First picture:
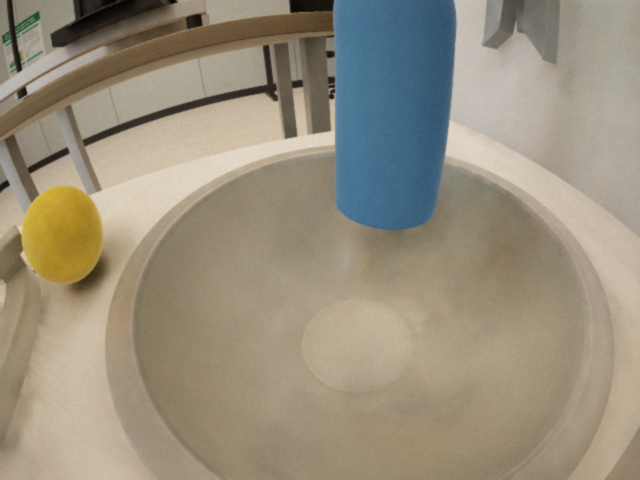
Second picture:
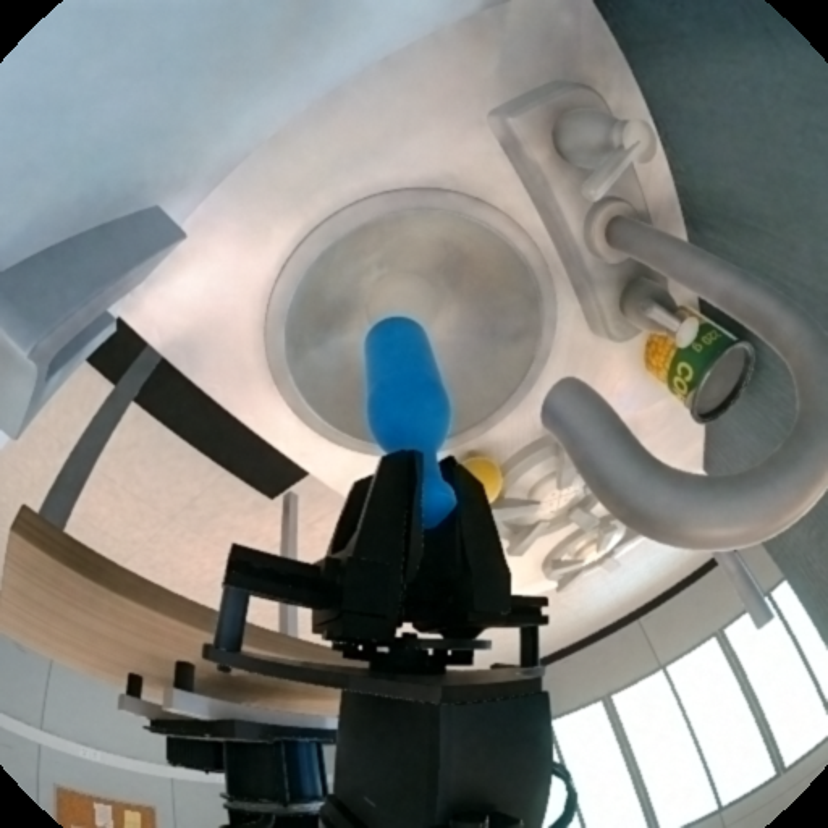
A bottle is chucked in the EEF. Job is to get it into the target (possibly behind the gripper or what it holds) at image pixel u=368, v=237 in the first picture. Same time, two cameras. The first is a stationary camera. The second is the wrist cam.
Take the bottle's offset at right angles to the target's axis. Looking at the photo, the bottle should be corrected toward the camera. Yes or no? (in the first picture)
Yes
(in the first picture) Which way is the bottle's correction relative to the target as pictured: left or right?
Left
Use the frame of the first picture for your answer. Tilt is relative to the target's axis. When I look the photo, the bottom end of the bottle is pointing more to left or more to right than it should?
left
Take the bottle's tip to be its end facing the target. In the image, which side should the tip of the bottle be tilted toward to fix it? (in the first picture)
Right
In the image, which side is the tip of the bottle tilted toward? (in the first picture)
Left
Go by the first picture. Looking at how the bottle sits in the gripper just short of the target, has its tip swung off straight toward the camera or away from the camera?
Its tip has swung 4° toward the camera.
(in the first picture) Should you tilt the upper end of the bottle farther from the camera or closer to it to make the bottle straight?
closer
